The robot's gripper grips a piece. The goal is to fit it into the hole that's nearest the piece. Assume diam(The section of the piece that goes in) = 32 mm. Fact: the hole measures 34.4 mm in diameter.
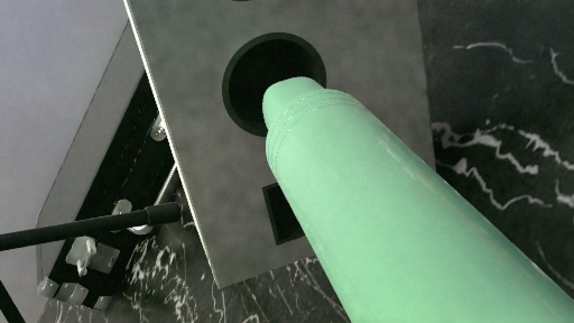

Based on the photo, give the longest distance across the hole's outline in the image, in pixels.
96 px
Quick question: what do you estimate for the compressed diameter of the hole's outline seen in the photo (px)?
87 px
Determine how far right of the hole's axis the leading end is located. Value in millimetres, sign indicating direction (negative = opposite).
-1.2
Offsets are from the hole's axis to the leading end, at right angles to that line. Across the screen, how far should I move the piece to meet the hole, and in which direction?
1.2 mm to the right
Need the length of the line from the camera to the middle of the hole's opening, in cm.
23.2 cm
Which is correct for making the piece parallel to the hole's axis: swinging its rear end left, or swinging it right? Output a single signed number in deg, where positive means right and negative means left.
2
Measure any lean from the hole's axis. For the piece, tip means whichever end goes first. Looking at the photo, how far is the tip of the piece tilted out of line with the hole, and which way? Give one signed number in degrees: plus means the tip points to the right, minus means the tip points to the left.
2°
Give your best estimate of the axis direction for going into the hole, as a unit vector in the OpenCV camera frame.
[-0.29, -0.40, 0.87]
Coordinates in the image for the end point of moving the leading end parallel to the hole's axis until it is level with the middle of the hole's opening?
(272, 83)
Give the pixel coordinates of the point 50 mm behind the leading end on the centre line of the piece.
(335, 162)
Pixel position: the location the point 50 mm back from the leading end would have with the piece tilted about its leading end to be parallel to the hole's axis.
(341, 157)
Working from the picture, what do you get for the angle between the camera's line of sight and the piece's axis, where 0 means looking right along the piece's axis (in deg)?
25°
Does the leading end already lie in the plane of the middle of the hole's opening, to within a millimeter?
No
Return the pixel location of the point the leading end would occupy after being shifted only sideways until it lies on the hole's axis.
(290, 102)
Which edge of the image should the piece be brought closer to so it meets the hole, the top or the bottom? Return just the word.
bottom
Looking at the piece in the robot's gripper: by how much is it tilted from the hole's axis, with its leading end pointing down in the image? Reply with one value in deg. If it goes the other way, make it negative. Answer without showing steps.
-1
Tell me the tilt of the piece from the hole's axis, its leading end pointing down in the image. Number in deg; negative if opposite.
-1
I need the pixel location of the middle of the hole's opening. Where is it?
(275, 86)
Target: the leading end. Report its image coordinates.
(286, 99)
